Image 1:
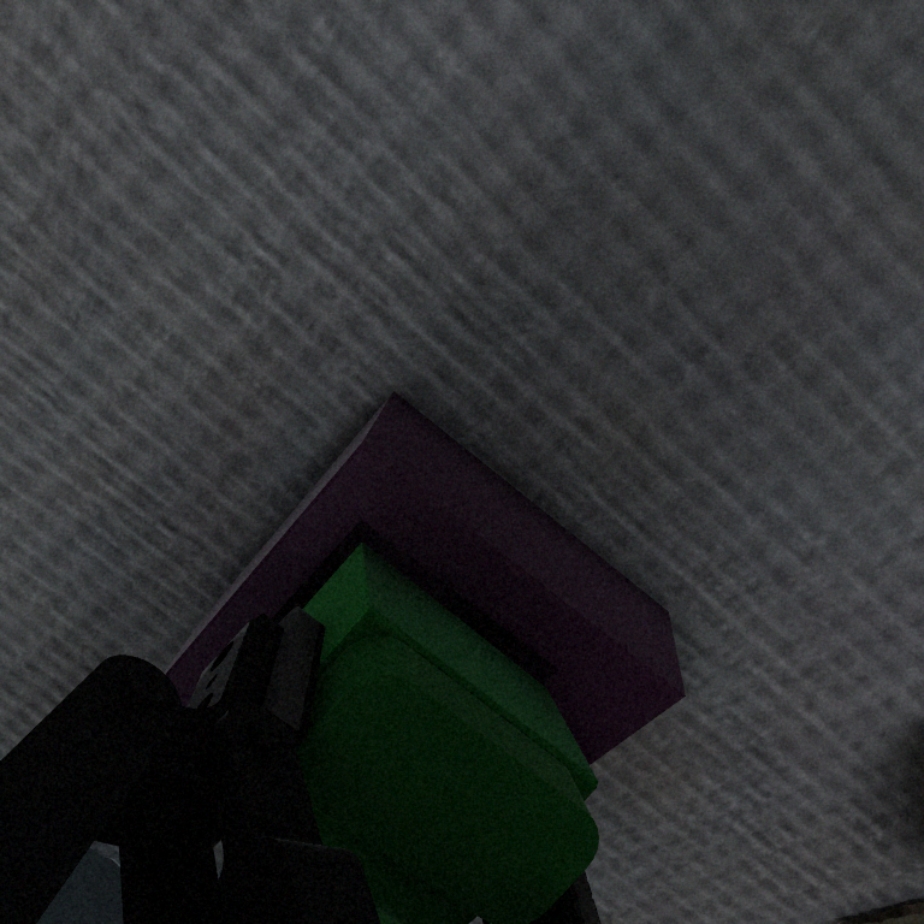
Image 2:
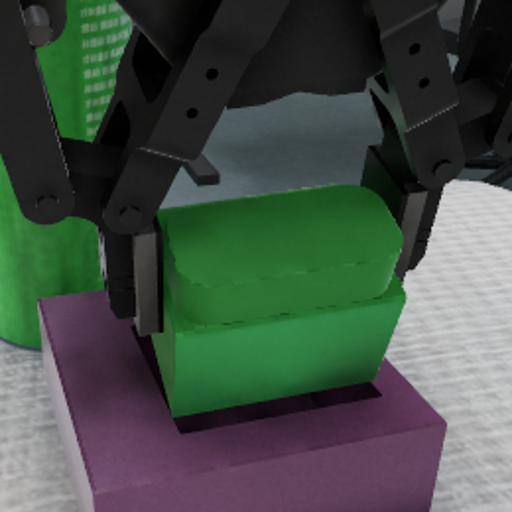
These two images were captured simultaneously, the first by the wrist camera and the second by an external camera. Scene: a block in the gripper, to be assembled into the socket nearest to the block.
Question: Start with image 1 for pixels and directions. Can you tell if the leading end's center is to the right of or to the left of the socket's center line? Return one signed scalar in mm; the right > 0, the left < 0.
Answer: 0

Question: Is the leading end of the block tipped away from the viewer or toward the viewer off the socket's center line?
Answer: Away

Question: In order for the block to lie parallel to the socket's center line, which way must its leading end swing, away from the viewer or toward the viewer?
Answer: Toward

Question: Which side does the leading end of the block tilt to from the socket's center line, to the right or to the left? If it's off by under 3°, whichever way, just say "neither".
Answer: Left

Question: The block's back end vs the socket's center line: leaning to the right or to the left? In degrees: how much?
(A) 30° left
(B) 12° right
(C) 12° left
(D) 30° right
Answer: B

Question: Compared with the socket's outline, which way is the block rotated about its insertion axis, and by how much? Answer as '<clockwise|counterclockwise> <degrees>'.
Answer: clockwise 3

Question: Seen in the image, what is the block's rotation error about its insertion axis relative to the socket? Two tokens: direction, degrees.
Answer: clockwise 3
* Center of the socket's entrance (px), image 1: [390, 665]
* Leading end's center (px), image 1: [378, 707]
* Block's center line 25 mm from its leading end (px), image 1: [385, 770]
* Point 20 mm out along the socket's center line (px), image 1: [372, 723]
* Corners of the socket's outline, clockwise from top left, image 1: [361, 519], [559, 669], [414, 787], [232, 662]
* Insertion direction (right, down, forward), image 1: [0.13, -0.42, 0.90]
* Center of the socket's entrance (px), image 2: [247, 358]
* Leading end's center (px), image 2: [247, 319]
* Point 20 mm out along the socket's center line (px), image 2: [250, 303]
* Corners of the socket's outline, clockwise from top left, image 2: [129, 326], [299, 299], [383, 396], [180, 434]
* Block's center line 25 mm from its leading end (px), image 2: [255, 265]
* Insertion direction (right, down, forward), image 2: [0.01, 0.87, 0.49]
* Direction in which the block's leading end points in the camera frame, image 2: [-0.01, 0.63, 0.77]
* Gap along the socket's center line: 14 mm
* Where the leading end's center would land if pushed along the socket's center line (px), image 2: [245, 358]
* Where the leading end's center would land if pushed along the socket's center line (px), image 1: [391, 667]
